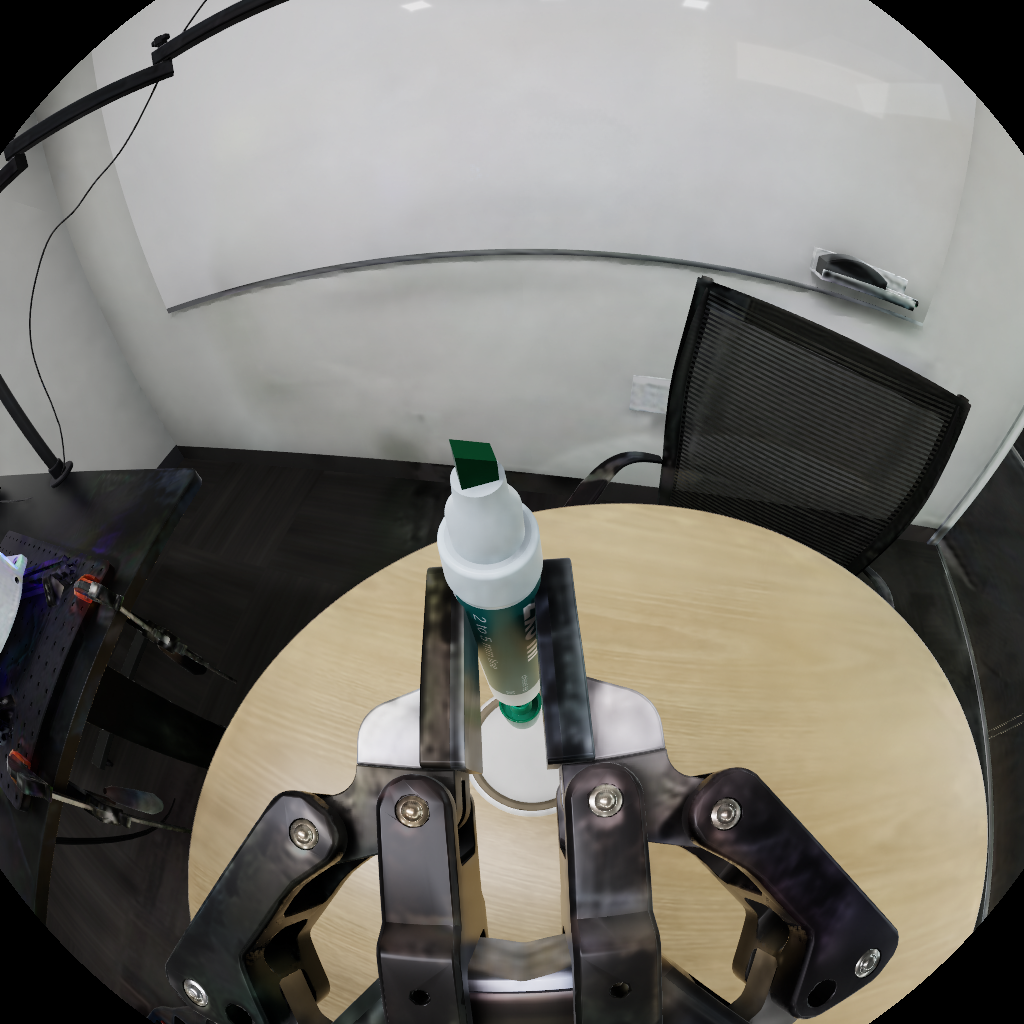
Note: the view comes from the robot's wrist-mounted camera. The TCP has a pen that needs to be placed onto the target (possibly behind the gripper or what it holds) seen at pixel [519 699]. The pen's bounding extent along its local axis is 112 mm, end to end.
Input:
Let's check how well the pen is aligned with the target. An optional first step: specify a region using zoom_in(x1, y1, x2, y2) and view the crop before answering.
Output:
zoom_in(470, 620, 580, 730)
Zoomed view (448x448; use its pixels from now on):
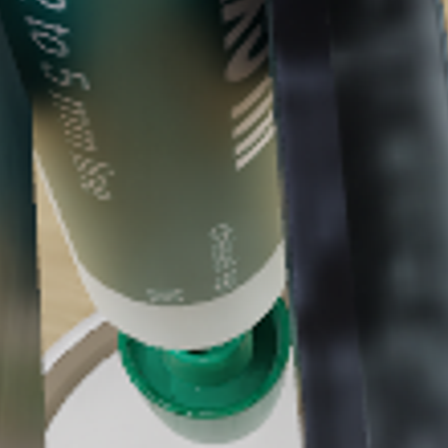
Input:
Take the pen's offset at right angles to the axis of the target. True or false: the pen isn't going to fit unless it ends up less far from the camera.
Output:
False
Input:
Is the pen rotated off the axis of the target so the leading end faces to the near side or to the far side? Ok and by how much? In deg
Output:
Far side, 4 deg
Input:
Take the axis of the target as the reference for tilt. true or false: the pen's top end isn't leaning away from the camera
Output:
true
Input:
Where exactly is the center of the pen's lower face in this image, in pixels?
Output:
[184, 248]
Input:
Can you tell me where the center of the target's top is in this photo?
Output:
[202, 322]
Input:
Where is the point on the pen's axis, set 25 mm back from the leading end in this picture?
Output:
[168, 166]
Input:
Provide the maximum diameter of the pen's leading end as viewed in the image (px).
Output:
214 px
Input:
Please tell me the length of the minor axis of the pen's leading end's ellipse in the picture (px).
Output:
201 px
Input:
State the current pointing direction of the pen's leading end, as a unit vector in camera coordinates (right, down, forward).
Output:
[0.05, 0.59, 0.80]
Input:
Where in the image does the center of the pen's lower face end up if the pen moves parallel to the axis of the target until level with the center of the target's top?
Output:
[205, 351]
